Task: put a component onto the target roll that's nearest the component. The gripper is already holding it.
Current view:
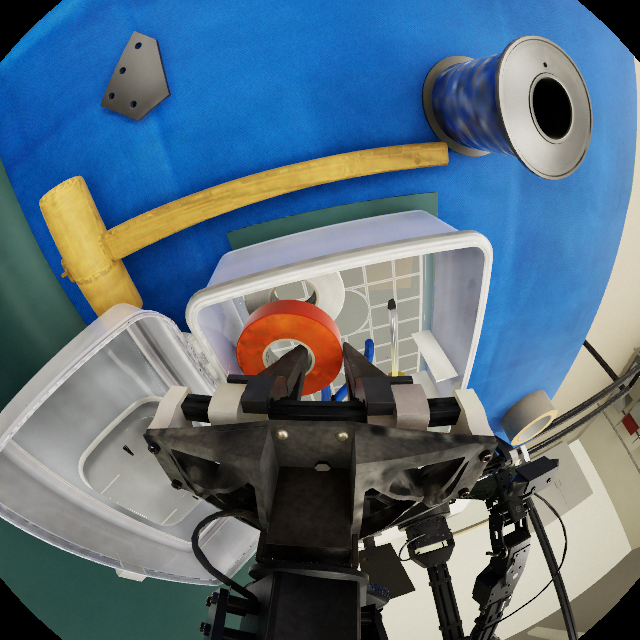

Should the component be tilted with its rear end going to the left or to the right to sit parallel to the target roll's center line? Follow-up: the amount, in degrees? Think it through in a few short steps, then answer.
Leading end at (290,343)
10 mm back along its center line: (289,352)
If it were straight, that would be at (291,353)
The difference has a component of 1.5 px to the left
At about 1.42 px/mm, that's 1.5 / 1.42 = 1.1 mm
Its rear end leans asin(1.1 / 10) = 6° that way, so its leading end points to the right
Answer: Right, 6 degrees
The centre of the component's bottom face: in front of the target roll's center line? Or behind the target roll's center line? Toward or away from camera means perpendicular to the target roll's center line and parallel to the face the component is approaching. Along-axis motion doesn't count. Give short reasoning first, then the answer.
Leading end at (290,343), target roll at (294,299)
Gap along the axis ≈ 17.7 mm
Pushed straight on, it lands at (290,328)
Its miss has a component of 29.1 px away from the viewer
Scale that way ≈ 1.08 px/mm
Offset = 29.1 / 1.08 = 26.9 mm
Answer: Behind
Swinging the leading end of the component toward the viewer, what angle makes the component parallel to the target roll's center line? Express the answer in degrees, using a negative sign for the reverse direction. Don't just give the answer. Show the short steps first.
Leading end at (290,343)
10 mm back along its center line: (289,352)
If it were straight, that would be at (291,353)
The difference has a component of 1.0 px toward the viewer
At about 1.04 px/mm, that's 1.0 / 1.04 = 1.0 mm
Its rear end leans asin(1.0 / 10) = 6° that way, so its leading end points away from the viewer
Answer: +6
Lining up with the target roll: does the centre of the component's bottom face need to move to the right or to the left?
Right
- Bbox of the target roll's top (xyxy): [244, 253, 345, 338]
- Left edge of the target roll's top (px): (243,302)
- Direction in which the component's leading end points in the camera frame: [0.00, -0.52, 0.85]
